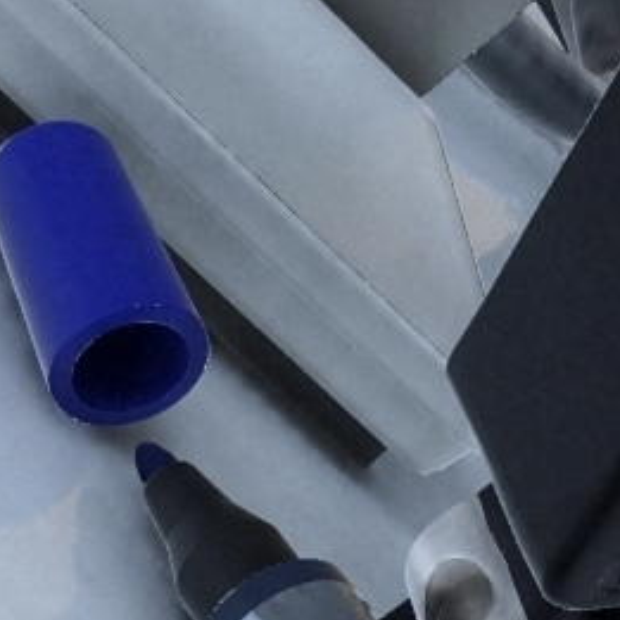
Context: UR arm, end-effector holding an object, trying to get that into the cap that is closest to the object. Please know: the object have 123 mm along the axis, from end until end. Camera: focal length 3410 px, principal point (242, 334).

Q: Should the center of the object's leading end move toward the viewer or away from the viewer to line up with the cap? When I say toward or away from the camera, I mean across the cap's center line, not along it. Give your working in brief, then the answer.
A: Leading end at (141, 445), cap at (130, 367)
Gap along the axis ≈ 4.2 mm
Pushed straight in, it lands at (130, 419)
Its miss has a component of 48.1 px away from the viewer
Scale that way ≈ 6.01 px/mm
Offset = 48.1 / 6.01 = 8.0 mm
Final answer: Toward

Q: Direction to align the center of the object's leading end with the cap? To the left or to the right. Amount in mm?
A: Right, 2.3 mm

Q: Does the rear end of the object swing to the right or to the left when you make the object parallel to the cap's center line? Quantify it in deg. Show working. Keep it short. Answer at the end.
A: Leading end at (141, 445)
20 mm back along its center line: (225, 560)
If it were straight, that would be at (194, 575)
The difference has a component of 34.5 px to the right
At about 9.29 px/mm, that's 34.5 / 9.29 = 3.7 mm
Its rear end leans asin(3.7 / 20) = 11° that way, so its leading end points to the left
Final answer: Left, 11°

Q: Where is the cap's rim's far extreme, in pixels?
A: (146, 405)

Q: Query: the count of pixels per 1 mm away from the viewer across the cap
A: 6.1
